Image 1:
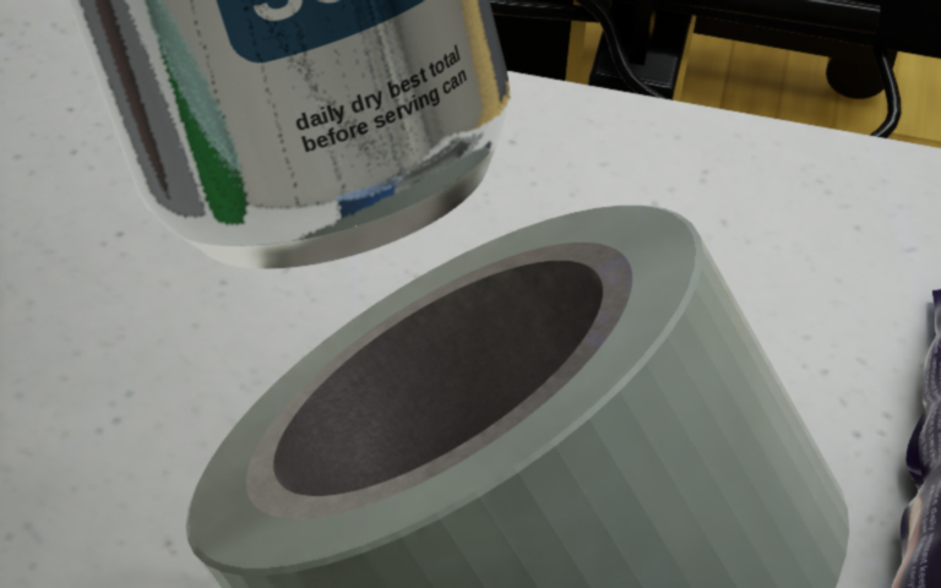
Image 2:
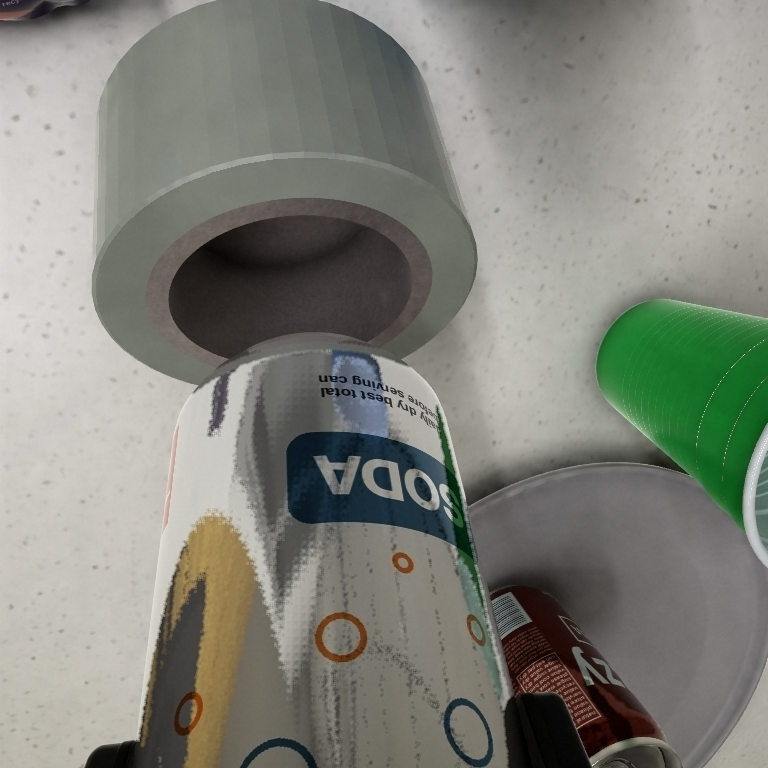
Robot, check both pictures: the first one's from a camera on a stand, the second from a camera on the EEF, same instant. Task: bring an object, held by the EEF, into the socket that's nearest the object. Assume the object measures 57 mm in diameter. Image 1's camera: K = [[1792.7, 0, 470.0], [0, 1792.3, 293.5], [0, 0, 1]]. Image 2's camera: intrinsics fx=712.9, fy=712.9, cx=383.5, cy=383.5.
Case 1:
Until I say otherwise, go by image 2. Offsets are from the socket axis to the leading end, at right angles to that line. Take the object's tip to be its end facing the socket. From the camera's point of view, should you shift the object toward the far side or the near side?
The far side

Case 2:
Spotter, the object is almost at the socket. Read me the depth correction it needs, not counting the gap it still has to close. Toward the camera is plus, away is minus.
-3.6 mm

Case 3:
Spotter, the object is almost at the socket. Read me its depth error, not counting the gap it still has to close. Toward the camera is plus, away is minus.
+3.6 mm

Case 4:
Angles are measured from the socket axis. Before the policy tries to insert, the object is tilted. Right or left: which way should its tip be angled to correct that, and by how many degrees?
Left, 3 degrees

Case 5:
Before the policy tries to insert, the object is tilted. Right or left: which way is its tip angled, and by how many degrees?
Right, 3 degrees

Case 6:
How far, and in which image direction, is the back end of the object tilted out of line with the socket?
3° to the left

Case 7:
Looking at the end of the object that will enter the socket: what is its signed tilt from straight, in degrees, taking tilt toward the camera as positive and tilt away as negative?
-16°

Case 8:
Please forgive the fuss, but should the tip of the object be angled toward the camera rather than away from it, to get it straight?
Yes

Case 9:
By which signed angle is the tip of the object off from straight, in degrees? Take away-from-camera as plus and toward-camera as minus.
+16°
